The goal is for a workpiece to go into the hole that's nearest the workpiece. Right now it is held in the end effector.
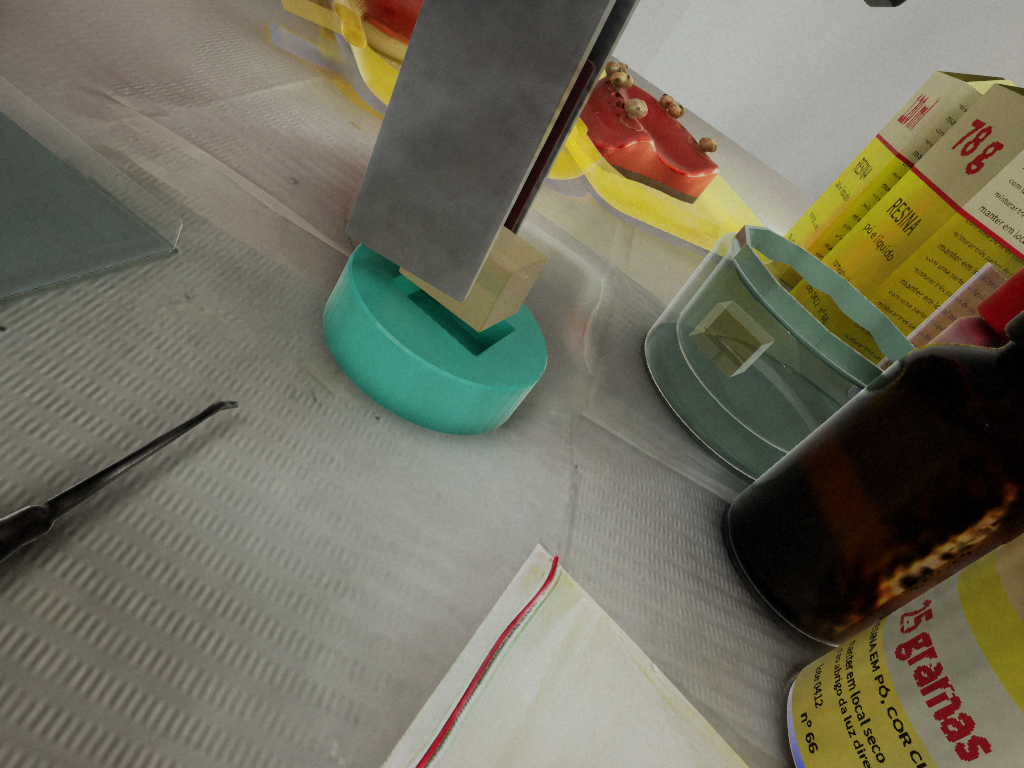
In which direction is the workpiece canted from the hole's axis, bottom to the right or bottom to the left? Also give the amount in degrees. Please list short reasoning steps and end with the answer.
Bottom at (459, 293)
10 mm back along its center line: (480, 251)
If it were straight, that would be at (484, 254)
The difference has a component of 5.1 px to the left
At about 5.23 px/mm, that's 5.1 / 5.23 = 1.0 mm
Its top leans asin(1.0 / 10) = 6° that way, so its bottom points to the right
Answer: right, 6°
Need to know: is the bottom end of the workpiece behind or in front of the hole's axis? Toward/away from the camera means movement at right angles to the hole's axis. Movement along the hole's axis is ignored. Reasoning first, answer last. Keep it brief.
Bottom at (459, 293), hole at (455, 306)
Gap along the axis ≈ 3.6 mm
Pushed straight in, it lands at (451, 306)
Its miss has a component of 2.4 px toward the viewer
Scale that way ≈ 2.44 px/mm
Offset = 2.4 / 2.44 = 1.0 mm
Answer: in front
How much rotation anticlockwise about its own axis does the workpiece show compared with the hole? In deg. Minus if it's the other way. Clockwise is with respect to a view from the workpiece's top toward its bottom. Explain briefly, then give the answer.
Across its bottom, its midline runs from (421, 264) to (499, 323)
Matched to the hole, that would run from (419, 264) to (500, 322)
So it's rolled about 2° clockwise
Answer: -2
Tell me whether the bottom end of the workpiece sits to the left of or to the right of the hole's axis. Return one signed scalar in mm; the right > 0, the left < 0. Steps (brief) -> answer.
Bottom at (459, 293), hole at (455, 306)
Gap along the axis ≈ 3.6 mm
Pushed straight in, it lands at (451, 306)
Its miss has a component of 3.3 px to the left
Scale that way ≈ 4.95 px/mm
Offset = 3.3 / 4.95 = 0.7 mm
Answer: -0.7
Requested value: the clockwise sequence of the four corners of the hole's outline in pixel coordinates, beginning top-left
(388, 280), (437, 261), (516, 329), (475, 356)
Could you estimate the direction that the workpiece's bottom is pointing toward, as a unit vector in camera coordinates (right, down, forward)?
[-0.44, 0.73, 0.52]
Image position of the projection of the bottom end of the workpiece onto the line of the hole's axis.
(463, 293)
